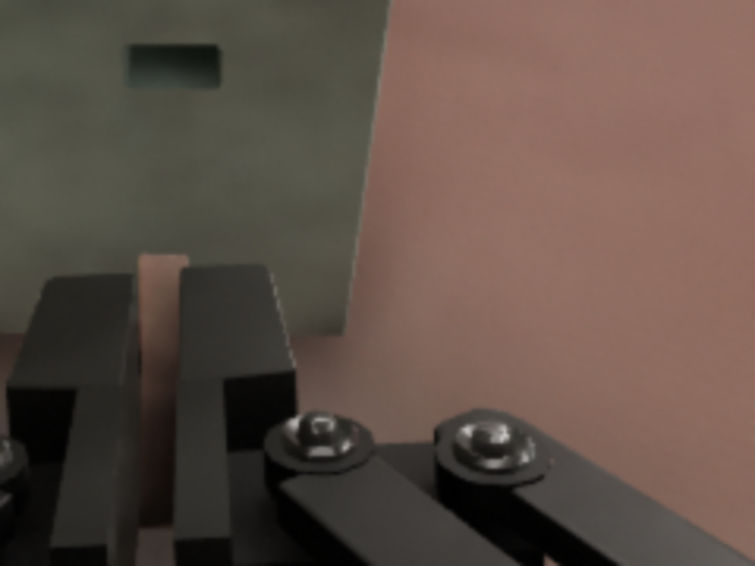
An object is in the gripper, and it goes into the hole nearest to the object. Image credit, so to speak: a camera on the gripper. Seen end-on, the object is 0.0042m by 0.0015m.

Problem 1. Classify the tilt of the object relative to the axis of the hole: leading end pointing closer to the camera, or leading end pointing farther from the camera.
Closer
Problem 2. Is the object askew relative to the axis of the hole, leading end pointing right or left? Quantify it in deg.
2° left
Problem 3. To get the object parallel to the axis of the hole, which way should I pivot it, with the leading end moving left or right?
Right
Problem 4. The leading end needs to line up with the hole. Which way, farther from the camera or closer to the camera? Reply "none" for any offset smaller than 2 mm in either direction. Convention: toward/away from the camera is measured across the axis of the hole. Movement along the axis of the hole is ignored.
Closer
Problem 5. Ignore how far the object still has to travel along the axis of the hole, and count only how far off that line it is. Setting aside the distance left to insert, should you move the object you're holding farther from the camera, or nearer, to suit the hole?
Nearer
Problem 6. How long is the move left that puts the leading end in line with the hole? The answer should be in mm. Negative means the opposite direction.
-0.2
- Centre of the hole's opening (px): (171, 67)
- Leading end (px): (162, 256)
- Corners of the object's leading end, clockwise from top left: (139, 253), (187, 254), (185, 260), (138, 259)
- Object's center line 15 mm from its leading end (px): (163, 438)
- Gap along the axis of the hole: 15.2 mm
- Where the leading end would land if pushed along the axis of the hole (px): (168, 114)
